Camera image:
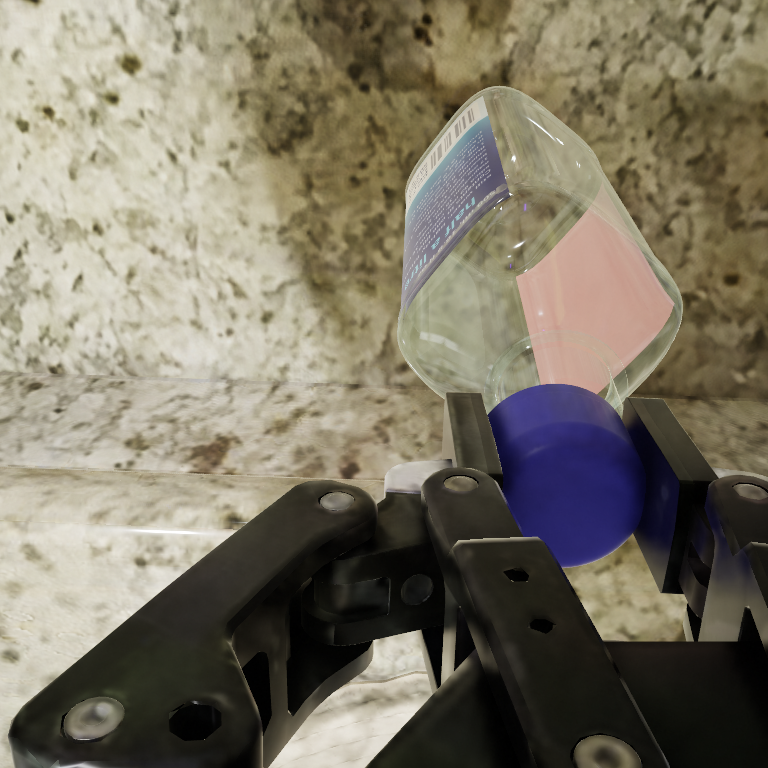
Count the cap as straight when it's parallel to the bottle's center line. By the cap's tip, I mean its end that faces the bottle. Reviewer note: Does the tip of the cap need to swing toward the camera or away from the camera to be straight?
The tip needs to swing 6° toward the camera.

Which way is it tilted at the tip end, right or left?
left

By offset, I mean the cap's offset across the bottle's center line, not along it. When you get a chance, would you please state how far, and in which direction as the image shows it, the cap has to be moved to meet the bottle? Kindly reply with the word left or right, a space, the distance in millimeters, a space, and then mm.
right 4.1 mm

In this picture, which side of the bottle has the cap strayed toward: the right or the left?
It has strayed toward the left.
